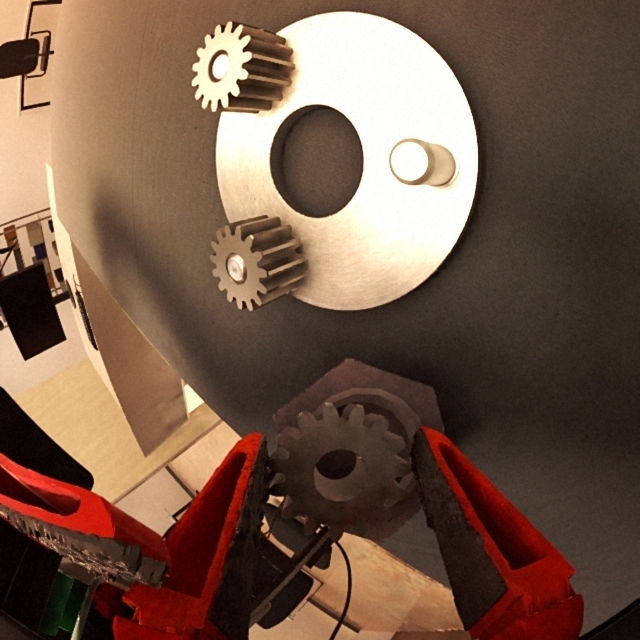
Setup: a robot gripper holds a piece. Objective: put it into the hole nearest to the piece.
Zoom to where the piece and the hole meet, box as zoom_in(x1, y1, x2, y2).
zoom_in(220, 310, 550, 640)
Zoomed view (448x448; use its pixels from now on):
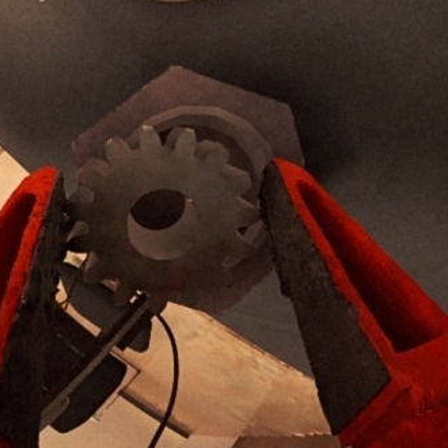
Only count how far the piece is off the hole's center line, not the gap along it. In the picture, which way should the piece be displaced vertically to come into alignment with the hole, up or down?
Up
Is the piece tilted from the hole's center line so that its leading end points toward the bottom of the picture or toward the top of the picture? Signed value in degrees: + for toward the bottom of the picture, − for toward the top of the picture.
-13
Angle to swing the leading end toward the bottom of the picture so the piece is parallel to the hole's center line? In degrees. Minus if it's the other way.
13
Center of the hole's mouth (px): (197, 188)
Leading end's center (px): (156, 203)
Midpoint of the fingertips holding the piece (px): (161, 187)
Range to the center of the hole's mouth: 12.5 cm
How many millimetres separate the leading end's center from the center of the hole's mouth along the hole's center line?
Can't tell exactly from nearly end-on: probably 0 to 14 mm. A look from the side would help.
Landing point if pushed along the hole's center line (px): (156, 203)
